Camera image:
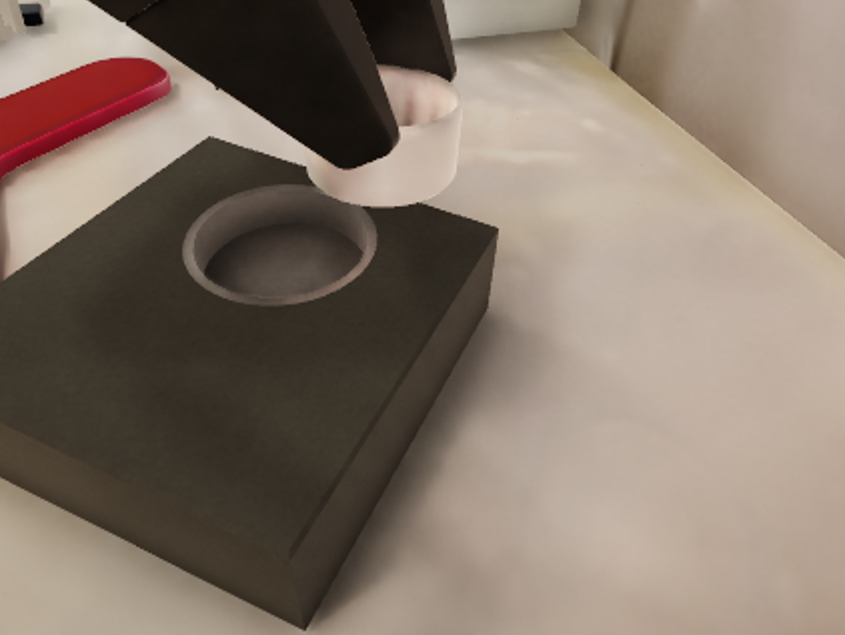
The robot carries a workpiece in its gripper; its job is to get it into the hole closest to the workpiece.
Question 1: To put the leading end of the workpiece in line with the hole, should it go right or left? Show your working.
Lower end at (382, 170), hole at (282, 238)
Gap along the axis ≈ 15.0 mm
Pushed straight in, it lands at (383, 233)
Its miss has a component of 100.6 px right
Scale that way ≈ 5.14 px/mm
Offset = 100.6 / 5.14 = 19.6 mm
=> left
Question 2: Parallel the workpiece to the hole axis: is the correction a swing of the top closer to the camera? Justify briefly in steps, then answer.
If it were straight, the workpiece would be seen about 56° from end-on
It's seen about 61° from end-on
Its top leans 61 - 56 = 5° farther from the camera, so its lower end points closer to the camera
=> yes
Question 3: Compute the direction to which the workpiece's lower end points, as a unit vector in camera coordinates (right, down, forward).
[-0.06, 0.80, 0.60]
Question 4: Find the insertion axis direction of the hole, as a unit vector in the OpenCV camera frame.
[-0.08, 0.74, 0.67]
